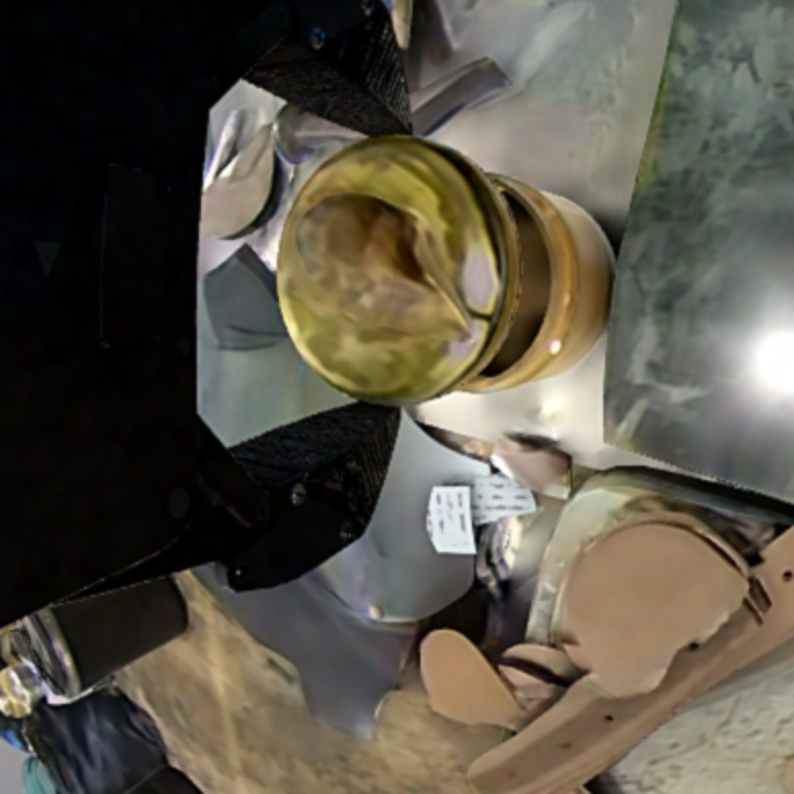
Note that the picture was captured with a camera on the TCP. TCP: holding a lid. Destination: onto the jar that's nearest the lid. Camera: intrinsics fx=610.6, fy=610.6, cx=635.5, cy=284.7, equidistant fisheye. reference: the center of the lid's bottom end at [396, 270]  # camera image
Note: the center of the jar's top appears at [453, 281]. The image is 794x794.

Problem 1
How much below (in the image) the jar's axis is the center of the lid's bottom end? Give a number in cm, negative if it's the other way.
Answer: -0.27
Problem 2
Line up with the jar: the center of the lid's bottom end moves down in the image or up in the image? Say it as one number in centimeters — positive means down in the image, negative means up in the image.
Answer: 0.27
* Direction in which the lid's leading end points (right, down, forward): [0.09, 0.00, 1.00]
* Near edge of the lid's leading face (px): [522, 276]
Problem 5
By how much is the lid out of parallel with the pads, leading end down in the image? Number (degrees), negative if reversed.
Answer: 0.4
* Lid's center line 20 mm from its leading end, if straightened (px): [357, 268]
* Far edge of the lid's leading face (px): [292, 265]
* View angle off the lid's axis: 27.8°
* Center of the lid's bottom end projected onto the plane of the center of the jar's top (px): [443, 273]
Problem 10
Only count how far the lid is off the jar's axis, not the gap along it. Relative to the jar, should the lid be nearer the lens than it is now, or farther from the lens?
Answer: Nearer
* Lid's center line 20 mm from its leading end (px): [364, 268]
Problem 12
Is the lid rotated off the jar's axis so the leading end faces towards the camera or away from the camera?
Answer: Away
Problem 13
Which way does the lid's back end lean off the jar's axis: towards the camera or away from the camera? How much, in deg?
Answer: 7.1° towards
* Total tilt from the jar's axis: 7.1°
